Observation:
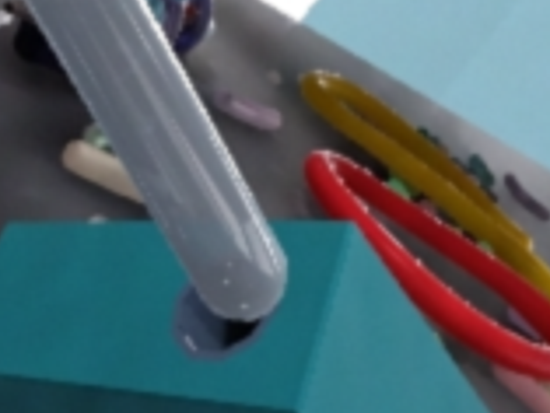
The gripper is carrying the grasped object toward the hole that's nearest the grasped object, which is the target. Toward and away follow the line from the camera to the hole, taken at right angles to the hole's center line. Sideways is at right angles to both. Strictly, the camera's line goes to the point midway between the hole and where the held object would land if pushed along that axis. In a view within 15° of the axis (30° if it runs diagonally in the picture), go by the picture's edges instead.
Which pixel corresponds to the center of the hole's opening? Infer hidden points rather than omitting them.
(224, 303)
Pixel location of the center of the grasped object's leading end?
(256, 300)
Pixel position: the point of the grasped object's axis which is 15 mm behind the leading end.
(169, 149)
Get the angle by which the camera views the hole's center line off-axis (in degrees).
47
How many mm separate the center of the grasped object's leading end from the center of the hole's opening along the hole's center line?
0.7 mm
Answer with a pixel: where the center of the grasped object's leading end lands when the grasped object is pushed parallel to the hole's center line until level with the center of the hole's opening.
(261, 306)
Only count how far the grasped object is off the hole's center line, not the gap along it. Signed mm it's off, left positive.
-2.0 mm
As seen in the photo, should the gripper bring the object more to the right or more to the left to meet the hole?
It should bring it more to the left.
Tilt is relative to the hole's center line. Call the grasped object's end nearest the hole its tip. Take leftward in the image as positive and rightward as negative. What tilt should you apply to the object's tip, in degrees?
-7°
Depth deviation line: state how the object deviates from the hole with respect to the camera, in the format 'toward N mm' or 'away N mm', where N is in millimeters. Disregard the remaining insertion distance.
toward 2.7 mm
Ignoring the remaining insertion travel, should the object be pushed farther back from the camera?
Yes.
